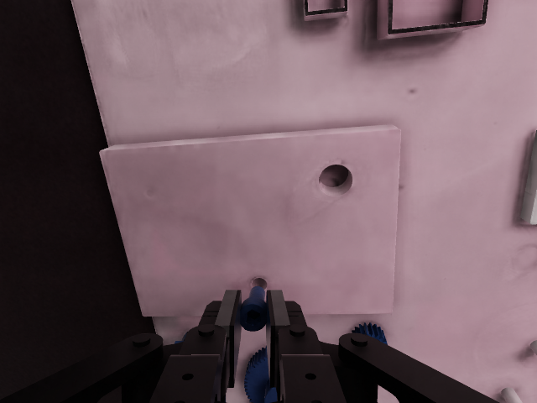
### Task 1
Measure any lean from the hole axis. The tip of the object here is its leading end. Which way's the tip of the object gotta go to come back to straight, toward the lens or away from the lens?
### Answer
Toward
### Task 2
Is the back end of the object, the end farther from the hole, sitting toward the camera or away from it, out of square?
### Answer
Toward the camera
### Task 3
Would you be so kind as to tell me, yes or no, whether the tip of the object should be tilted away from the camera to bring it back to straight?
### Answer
No
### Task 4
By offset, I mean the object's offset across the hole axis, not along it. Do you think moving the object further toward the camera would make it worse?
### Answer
Yes
